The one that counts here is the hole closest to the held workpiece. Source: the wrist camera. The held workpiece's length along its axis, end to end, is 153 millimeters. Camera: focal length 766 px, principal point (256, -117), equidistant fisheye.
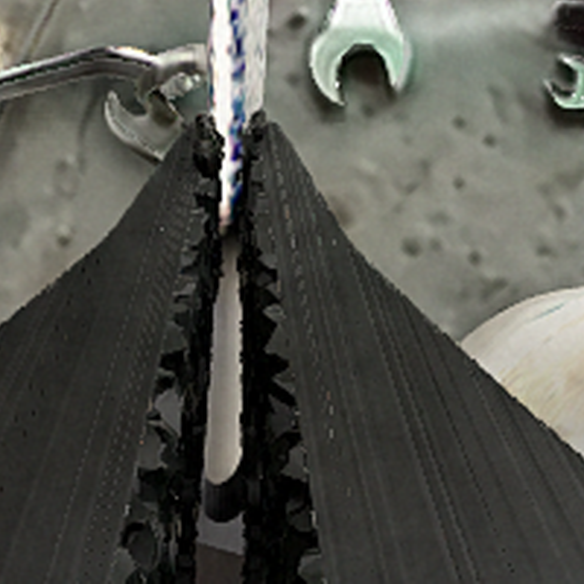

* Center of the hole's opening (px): (227, 490)
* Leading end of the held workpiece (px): (223, 459)
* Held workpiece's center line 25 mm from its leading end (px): (225, 391)
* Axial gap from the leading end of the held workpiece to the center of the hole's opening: 21.0 mm
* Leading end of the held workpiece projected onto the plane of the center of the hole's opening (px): (222, 503)
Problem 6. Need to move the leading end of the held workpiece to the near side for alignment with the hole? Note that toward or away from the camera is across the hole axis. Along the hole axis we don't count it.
No
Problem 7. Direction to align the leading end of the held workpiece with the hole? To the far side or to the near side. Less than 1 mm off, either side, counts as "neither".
Far side
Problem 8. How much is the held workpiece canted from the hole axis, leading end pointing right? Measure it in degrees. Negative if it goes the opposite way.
-1
